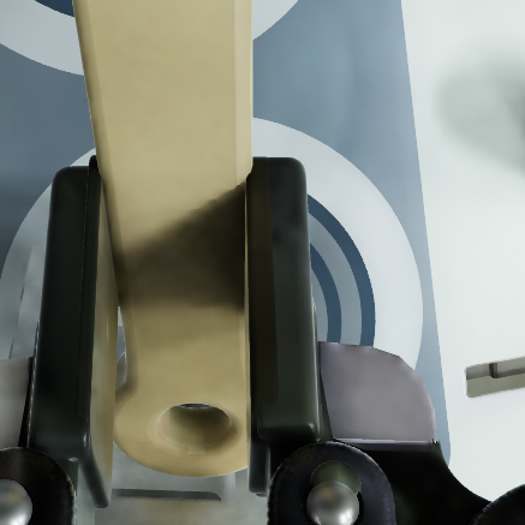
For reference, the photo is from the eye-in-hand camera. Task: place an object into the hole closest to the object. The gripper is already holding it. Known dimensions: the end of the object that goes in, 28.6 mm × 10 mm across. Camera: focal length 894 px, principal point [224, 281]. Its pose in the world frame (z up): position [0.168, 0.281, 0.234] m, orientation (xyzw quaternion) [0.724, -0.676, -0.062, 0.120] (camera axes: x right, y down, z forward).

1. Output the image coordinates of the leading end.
[199, 457]
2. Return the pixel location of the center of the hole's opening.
[138, 460]
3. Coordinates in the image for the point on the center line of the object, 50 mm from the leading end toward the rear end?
[182, 238]
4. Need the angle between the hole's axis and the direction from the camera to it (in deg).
35 degrees
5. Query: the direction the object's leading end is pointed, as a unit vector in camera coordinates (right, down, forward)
[0.03, 0.72, 0.69]
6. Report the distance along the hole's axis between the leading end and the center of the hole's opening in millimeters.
1.3 mm
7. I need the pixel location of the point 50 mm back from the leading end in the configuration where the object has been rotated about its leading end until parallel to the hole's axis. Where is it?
[230, 239]
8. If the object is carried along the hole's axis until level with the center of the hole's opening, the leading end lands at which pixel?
[198, 462]
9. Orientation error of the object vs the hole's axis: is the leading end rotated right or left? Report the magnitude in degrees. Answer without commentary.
right, 7 degrees
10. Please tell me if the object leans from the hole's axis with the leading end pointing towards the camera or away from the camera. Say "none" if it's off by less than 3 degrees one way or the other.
none
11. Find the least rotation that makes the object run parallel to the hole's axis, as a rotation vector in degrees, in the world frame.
[4, 0, -6]
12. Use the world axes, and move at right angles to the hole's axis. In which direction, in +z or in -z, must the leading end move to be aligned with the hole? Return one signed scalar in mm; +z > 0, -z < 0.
0.2
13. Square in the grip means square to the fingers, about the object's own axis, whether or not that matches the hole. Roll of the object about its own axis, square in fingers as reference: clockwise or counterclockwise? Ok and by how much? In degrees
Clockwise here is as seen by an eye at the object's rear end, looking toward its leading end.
clockwise, 1 degree
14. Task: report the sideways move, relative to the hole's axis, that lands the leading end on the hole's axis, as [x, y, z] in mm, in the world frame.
[-0.1, 10.4, 0.2]
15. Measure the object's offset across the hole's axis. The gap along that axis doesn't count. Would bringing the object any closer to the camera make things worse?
No
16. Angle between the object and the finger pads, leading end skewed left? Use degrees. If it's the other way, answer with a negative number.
-1
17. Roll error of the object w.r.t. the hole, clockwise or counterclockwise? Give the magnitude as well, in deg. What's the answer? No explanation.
clockwise, 2 degrees
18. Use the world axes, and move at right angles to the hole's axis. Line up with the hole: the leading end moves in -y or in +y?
+y
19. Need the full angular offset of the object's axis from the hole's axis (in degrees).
7 degrees
